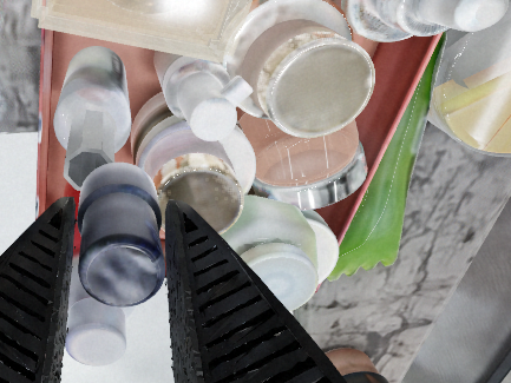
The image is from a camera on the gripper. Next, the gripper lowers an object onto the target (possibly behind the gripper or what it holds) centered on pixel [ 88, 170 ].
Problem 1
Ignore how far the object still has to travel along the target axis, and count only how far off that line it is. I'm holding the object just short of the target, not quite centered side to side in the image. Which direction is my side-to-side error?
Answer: Rightward.
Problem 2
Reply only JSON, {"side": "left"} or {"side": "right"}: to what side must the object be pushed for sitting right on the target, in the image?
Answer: {"side": "left"}
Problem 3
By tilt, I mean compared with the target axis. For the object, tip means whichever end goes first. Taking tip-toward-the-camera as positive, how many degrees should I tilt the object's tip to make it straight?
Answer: 5 degrees
